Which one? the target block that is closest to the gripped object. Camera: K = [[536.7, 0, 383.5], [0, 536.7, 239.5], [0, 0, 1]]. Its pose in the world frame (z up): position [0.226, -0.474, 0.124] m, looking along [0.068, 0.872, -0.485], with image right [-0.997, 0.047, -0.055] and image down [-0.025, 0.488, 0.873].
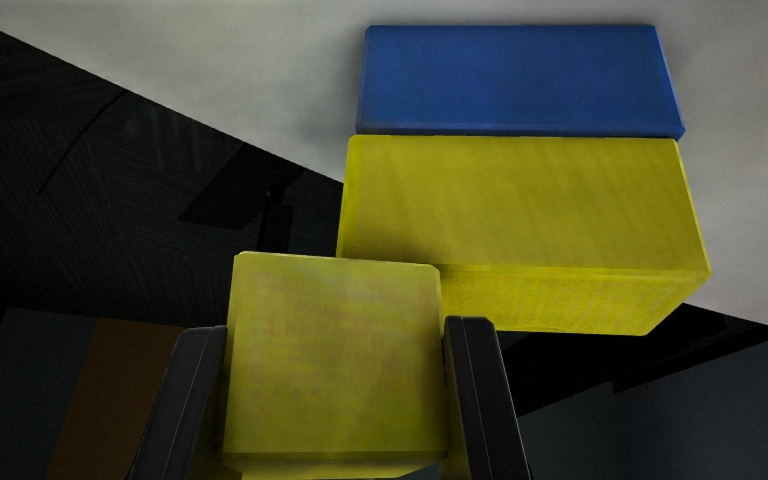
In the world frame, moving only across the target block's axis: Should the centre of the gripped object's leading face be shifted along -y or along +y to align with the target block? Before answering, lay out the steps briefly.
Move right ≈ 31.2 mm, along [-1.00, 0.00, 0.00]
Move farther from the camera ≈ 8.4 mm, along [0.00, 1.00, 0.00]
y: 31.2 × 0.0 + 8.4 × 1.0 = 8.4 mm
Answer: +y
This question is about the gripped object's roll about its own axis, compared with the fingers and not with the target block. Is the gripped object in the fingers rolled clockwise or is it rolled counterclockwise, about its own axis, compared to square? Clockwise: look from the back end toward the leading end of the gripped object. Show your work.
Across its leading end, its midline runs from x=234, y=289 to x=414, y=299
Square in the fingers, that would run from x=237, y=296 to x=417, y=292
So it's rolled about 12° clockwise
Answer: clockwise
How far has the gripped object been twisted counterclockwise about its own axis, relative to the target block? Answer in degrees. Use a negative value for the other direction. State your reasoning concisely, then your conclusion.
Across its leading end, its midline runs from x=234, y=289 to x=414, y=299
Matched to the target block, that would run from x=238, y=299 to x=418, y=289
So it's rolled about 16° clockwise
Answer: -16
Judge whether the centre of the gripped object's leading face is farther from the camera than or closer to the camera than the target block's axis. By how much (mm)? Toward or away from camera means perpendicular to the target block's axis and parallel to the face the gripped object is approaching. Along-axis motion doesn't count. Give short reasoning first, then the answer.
Leading end at x=328, y=294, target block at x=507, y=305
Gap along the axis ≈ 2.7 mm
Pushed straight on, it lands at x=329, y=280
Its miss has a component of 19.3 px closer to the camera
Scale that way ≈ 2.29 px/mm
Offset = 19.3 / 2.29 = 8.4 mm
Answer: closer, 8.4 mm
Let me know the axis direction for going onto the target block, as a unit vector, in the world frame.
[0.00, 0.00, -1.00]
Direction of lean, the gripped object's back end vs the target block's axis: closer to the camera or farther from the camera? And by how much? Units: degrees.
farther, 1°
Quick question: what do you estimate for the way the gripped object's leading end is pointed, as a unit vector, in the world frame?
[0.09, -0.02, -1.00]
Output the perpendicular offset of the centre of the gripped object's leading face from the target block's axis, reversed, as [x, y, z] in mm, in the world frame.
[-31.2, 8.3, 0.0]
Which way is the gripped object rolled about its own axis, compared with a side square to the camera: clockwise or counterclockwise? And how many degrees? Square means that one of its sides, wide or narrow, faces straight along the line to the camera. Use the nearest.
clockwise, 8°
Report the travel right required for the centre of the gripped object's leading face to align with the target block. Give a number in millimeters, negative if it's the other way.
31.2
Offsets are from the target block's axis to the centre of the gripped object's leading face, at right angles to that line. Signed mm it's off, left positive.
31.2 mm
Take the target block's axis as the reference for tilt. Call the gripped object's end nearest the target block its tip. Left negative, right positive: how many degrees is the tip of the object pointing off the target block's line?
-5°
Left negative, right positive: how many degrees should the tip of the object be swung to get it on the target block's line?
5°
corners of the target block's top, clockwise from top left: x=333, y=264, x=720, y=275, x=648, y=337, x=351, y=326
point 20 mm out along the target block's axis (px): x=514, y=419
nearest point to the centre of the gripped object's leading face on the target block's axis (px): x=508, y=318
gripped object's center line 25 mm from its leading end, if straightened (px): x=310, y=453
